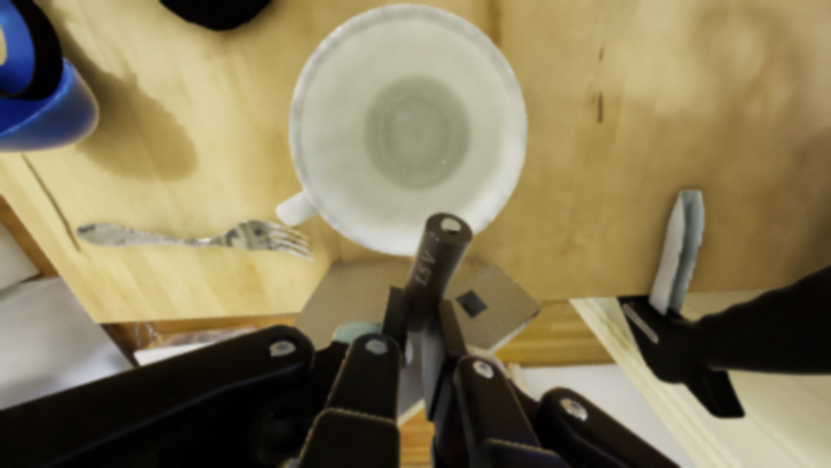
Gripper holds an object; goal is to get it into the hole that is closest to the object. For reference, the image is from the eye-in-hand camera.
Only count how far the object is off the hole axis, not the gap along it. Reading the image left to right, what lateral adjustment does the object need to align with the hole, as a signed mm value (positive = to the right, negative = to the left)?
-4.1 mm

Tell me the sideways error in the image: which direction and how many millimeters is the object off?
Right, 4.1 mm

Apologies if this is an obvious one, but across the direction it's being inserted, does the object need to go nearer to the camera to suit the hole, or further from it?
nearer
